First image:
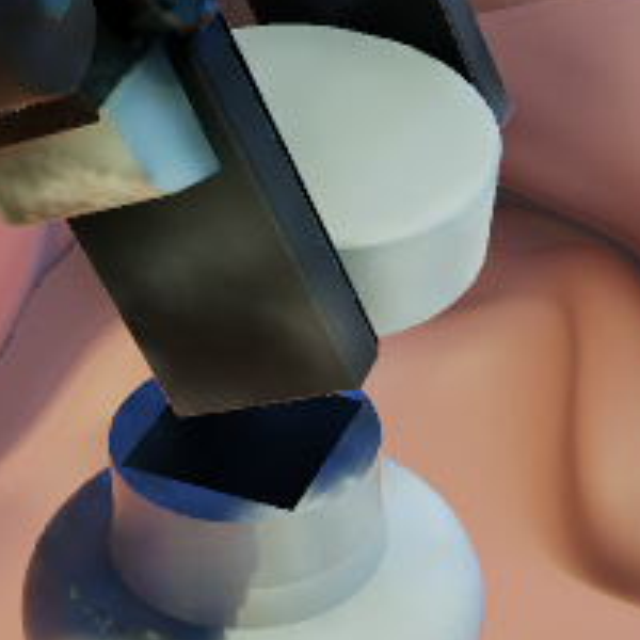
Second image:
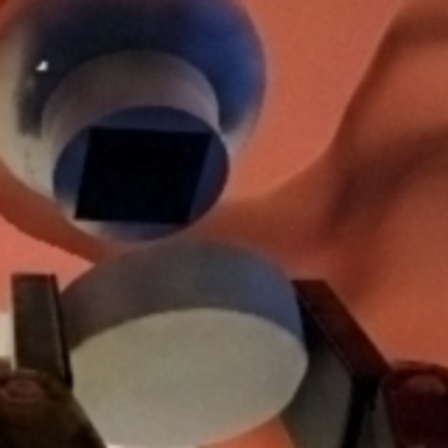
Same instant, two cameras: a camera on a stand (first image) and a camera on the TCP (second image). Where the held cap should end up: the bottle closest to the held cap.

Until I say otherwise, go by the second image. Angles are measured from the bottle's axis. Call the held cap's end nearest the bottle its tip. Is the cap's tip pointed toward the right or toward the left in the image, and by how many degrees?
Toward the right, 3.6°

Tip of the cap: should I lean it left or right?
Left.

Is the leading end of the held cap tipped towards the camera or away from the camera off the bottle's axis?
Towards

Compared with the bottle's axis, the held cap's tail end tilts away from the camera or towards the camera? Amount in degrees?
4.5° away

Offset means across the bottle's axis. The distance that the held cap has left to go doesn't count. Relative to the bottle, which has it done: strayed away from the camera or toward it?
away

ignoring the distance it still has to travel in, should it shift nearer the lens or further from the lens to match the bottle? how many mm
nearer the lens, 6.5 mm
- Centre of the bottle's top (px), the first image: [244, 432]
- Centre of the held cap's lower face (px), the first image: [297, 223]
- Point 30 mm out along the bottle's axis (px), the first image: [234, 205]
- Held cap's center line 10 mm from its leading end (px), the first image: [303, 142]
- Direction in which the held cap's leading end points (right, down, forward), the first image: [-0.03, 0.72, 0.69]
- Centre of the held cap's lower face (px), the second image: [172, 322]
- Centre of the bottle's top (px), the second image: [141, 178]
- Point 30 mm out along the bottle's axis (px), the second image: [168, 307]
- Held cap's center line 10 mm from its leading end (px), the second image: [178, 375]
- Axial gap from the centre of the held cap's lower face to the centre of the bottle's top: 27.7 mm
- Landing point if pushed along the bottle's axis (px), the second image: [148, 205]
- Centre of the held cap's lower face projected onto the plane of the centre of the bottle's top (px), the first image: [301, 432]

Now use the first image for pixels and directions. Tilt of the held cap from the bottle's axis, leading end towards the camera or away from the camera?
Away
